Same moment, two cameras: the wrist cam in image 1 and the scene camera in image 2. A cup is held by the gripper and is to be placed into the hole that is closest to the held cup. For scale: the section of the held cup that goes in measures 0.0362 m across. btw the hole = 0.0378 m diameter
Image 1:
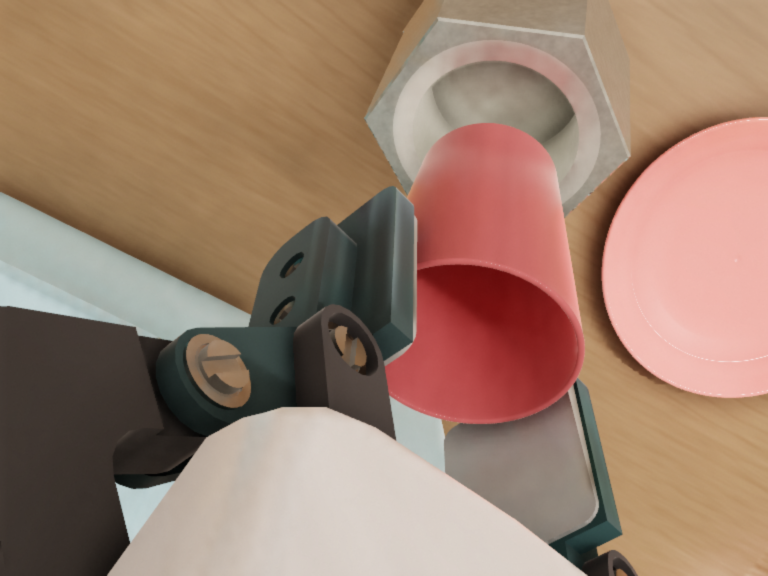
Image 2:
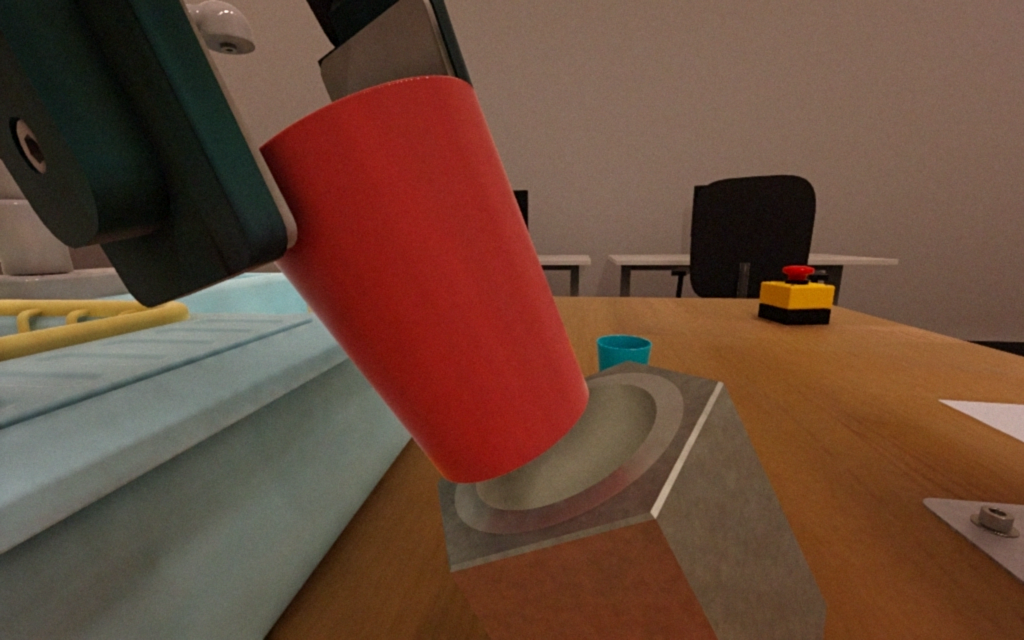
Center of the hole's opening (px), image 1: [494, 138]
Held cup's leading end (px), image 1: [487, 182]
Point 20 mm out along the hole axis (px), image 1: [483, 186]
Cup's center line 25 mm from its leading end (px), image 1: [478, 251]
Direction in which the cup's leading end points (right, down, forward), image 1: [0.16, -0.66, 0.74]
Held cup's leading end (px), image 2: [513, 423]
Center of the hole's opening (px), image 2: [561, 437]
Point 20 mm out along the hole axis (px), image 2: [513, 348]
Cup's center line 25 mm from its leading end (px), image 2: [447, 307]
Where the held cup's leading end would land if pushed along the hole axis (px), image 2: [531, 457]
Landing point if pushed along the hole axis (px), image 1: [491, 164]
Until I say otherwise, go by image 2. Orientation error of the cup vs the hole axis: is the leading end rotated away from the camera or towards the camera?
Away
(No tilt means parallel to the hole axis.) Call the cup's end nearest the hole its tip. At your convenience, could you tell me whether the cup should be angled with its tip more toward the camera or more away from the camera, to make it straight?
Toward
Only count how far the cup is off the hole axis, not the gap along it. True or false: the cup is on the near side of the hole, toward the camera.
True
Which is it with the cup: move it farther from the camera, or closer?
Move it farther from the camera, 1.2 mm.
